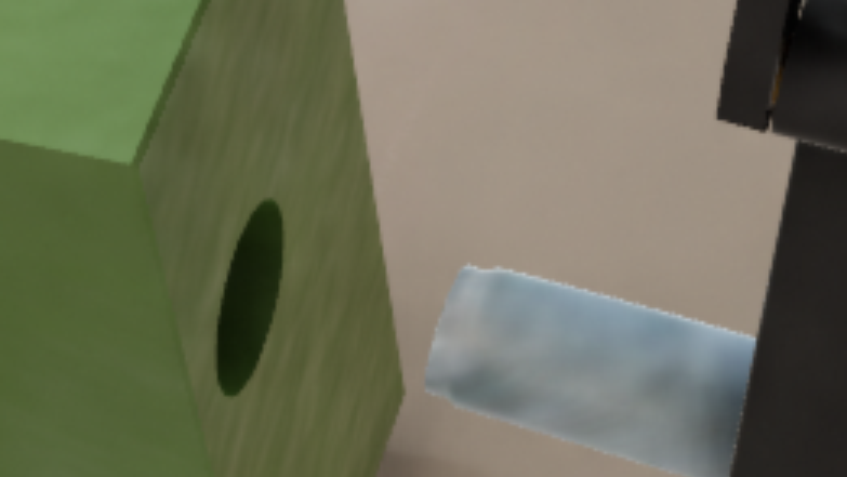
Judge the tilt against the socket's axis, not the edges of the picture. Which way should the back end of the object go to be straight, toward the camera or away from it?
Toward the camera, by 4°.
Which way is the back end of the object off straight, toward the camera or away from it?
Away from the camera, by 4°.
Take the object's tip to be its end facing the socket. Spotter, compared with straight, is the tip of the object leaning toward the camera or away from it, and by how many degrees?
Toward the camera, 4°
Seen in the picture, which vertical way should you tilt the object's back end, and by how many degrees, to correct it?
Up, 4°
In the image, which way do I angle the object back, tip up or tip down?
Tip down
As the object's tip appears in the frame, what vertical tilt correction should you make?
Tip tilted down
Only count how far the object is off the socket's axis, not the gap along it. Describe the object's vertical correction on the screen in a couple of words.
Move it down
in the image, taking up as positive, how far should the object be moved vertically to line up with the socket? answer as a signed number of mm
-1 mm
